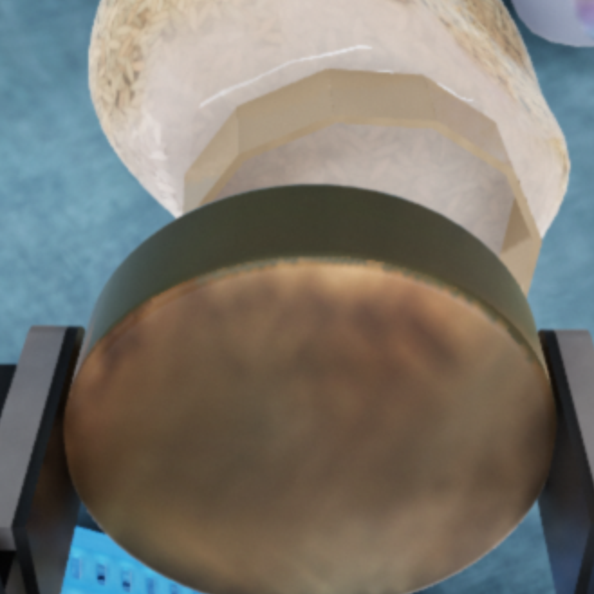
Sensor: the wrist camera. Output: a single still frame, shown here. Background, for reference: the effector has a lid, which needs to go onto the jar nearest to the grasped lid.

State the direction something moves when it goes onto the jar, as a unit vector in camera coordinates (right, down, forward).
[-0.12, -0.59, 0.80]
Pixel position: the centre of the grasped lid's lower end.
(314, 370)
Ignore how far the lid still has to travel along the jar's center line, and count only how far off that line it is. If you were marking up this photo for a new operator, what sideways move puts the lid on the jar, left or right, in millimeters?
Right, 9 mm
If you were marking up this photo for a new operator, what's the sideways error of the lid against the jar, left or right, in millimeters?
Left, 9 mm
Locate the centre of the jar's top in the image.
(361, 271)
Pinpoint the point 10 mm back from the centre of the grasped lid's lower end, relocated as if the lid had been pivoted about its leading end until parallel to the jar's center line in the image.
(319, 420)
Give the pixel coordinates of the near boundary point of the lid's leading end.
(286, 180)
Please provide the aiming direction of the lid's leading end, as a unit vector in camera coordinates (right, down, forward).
[-0.06, -0.56, 0.83]
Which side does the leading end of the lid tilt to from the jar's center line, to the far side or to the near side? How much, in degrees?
2.6 degrees to the far side
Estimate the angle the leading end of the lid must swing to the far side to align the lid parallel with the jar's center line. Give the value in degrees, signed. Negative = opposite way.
-2.6
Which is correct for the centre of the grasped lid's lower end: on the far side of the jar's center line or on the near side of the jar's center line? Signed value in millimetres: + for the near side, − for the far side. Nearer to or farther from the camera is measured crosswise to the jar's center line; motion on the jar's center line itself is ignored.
-1
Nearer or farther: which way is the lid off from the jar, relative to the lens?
Farther
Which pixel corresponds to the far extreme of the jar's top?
(375, 399)
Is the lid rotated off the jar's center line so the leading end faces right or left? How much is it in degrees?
3.6 degrees right
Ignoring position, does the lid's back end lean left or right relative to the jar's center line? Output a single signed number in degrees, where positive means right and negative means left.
-3.6
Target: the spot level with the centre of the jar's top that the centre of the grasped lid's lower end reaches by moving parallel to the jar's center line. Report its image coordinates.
(305, 281)
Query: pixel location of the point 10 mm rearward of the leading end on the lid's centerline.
(314, 418)
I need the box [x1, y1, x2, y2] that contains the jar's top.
[177, 115, 538, 400]
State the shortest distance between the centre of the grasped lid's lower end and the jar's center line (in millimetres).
9
